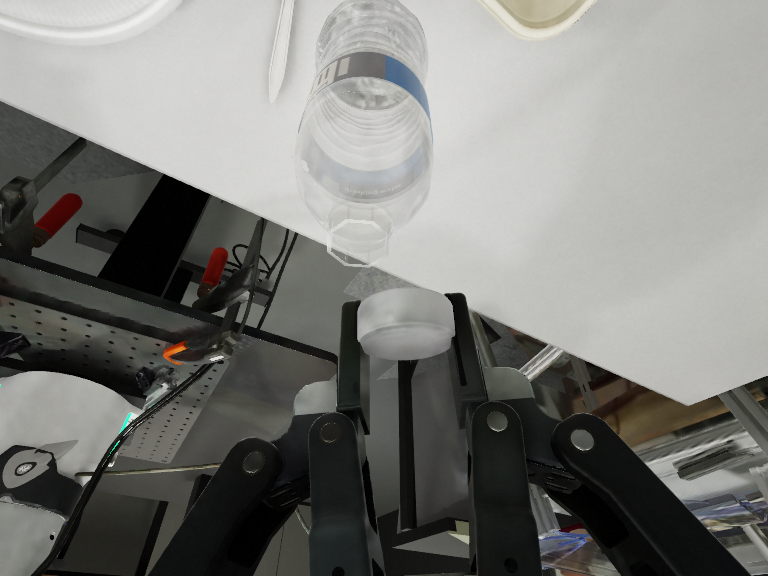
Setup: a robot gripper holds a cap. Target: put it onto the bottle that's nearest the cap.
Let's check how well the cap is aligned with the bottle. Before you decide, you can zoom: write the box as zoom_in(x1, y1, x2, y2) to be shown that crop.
zoom_in(280, 150, 540, 410)
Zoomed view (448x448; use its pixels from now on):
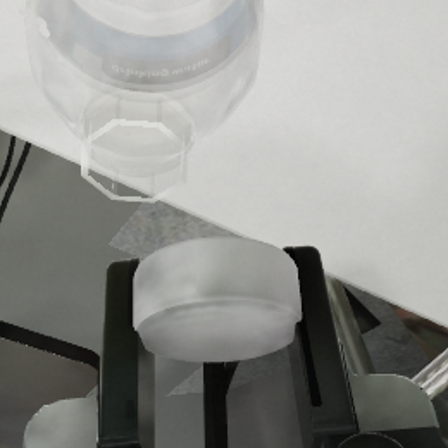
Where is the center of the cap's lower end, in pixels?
[214, 273]
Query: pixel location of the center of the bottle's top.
[136, 163]
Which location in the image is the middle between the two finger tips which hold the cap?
[216, 285]
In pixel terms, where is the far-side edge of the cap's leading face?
[209, 307]
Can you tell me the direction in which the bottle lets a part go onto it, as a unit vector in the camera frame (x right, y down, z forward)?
[0.01, -0.75, 0.67]
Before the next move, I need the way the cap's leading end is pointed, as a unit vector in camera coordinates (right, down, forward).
[-0.03, -0.87, 0.49]
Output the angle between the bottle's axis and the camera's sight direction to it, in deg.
42 deg
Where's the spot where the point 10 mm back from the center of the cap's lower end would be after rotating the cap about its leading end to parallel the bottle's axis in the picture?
[216, 319]
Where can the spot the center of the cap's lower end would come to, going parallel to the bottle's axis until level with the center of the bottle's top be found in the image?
[211, 165]
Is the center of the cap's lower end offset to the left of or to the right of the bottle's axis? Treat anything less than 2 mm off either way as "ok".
Right
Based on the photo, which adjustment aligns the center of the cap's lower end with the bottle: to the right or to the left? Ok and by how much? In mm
Left, 16 mm
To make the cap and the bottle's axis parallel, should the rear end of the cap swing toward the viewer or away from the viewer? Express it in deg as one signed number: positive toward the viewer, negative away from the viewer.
12
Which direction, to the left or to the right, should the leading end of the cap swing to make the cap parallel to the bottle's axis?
Right
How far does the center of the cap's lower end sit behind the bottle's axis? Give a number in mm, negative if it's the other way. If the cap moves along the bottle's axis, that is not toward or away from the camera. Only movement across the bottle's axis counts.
0
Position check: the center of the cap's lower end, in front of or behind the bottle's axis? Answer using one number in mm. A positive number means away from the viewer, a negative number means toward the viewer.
0
